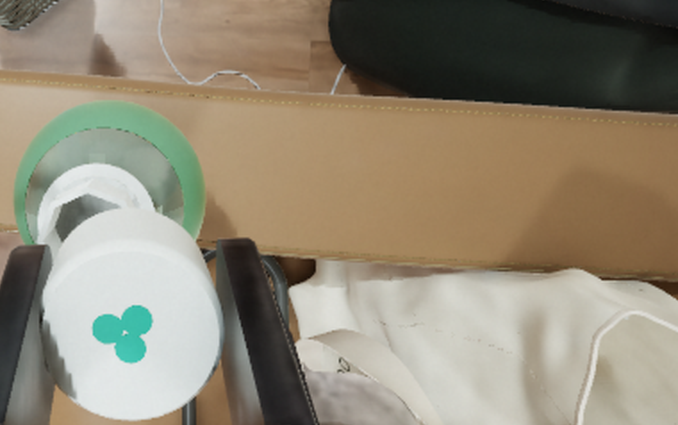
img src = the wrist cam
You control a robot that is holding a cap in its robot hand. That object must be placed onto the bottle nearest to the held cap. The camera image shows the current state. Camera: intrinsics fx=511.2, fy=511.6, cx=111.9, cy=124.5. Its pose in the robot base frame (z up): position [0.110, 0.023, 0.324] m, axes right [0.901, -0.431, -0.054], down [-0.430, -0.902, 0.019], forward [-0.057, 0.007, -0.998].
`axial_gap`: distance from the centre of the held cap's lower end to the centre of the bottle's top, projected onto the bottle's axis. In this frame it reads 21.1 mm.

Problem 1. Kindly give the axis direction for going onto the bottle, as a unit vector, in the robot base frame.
[0.00, 0.00, -1.00]
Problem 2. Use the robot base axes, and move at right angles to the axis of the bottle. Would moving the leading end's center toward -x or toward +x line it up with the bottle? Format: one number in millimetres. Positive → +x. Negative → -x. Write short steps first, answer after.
Move to the right ≈ -10.0 mm, along [0.90, -0.43, 0.00]
Move toward the bottom of the picture ≈ -3.3 mm, along [-0.43, -0.90, 0.00]
x: -10.0 × 0.9 + -3.3 × -0.43 = -7.6 mm
=> -7.6
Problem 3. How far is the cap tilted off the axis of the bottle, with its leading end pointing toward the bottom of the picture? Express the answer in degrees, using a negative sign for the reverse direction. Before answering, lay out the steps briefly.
Leading end at (129, 284)
10 mm back along its center line: (129, 309)
If it were straight, that would be at (128, 303)
The difference has a component of 5.7 px toward the bottom of the picture
At about 5.79 px/mm, that's 5.7 / 5.79 = 1.0 mm
Its back end leans asin(1.0 / 10) = 6° that way, so its leading end points toward the top of the picture
=> -6
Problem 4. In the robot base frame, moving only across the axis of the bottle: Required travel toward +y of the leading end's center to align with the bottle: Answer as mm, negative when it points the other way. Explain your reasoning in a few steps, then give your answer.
Move to the right ≈ -10.0 mm, along [0.90, -0.43, 0.00]
Move toward the bottom of the picture ≈ -3.3 mm, along [-0.43, -0.90, 0.00]
y: -10.0 × -0.43 + -3.3 × -0.9 = 7.3 mm
=> +7.3
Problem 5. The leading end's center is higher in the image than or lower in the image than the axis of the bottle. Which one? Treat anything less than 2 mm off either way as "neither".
Lower
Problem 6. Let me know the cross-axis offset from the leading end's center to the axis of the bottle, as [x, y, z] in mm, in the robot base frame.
[-7.6, 7.3, 0.0]
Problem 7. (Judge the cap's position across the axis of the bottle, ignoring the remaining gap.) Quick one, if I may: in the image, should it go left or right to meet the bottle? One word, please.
left
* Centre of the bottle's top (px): (88, 239)
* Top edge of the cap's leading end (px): (129, 207)
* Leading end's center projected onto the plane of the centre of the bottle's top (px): (131, 254)
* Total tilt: 6°
